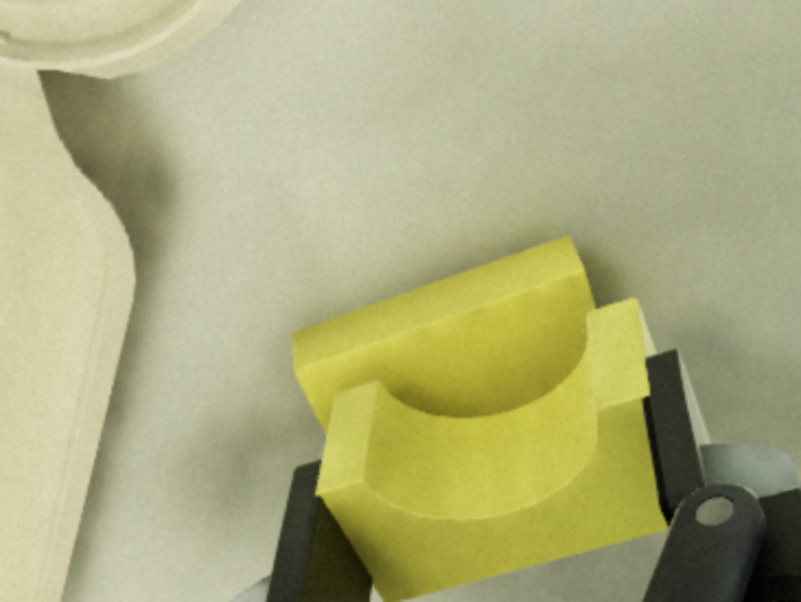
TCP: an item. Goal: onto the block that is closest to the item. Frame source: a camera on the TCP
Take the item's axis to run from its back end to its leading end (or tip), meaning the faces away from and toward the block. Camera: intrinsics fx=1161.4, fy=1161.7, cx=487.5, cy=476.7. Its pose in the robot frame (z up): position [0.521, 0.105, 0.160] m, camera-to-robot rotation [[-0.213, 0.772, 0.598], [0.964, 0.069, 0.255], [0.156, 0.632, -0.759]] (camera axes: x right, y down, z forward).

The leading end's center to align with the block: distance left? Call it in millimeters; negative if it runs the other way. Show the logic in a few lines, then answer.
Leading end at [508, 406], block at [460, 379]
Gap along the axis ≈ 13.4 mm
Pushed straight on, it lands at [496, 366]
Its miss has a component of 38.4 px right
Scale that way ≈ 5.04 px/mm
Offset = 38.4 / 5.04 = 7.6 mm
=> +7.6

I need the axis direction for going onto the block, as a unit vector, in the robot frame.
[0.00, 0.00, -1.00]

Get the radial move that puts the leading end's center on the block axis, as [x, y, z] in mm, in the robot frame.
[3.8, -6.6, 0.0]

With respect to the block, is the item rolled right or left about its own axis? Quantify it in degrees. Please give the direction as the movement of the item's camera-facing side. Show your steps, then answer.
Across its leading end, its midline runs from [366, 449] to [659, 359]
Matched to the block, that would run from [362, 440] to [662, 369]
So it's rolled about 5° left
=> left, 5 degrees

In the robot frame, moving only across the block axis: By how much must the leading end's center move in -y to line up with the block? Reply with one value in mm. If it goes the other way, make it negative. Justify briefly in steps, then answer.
Move right ≈ -7.6 mm, along [-0.41, 0.91, 0.00]
Move away from the camera ≈ 0.8 mm, along [0.91, 0.41, 0.00]
y: -7.6 × 0.91 + 0.8 × 0.41 = -6.6 mm
=> +6.6

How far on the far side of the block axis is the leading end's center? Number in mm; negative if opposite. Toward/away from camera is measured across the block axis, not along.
-0.8

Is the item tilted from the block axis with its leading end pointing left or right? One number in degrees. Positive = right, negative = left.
+10

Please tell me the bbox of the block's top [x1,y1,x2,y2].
[290, 268, 619, 479]

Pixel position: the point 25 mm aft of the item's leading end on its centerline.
[507, 492]

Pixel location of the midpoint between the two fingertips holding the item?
[501, 433]

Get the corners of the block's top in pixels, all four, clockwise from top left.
[290, 371], [585, 268], [619, 386], [347, 479]

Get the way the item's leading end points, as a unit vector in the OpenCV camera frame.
[0.02, -0.64, 0.77]

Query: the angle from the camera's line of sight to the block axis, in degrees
36 degrees

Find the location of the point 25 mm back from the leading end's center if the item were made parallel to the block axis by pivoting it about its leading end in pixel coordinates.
[532, 490]
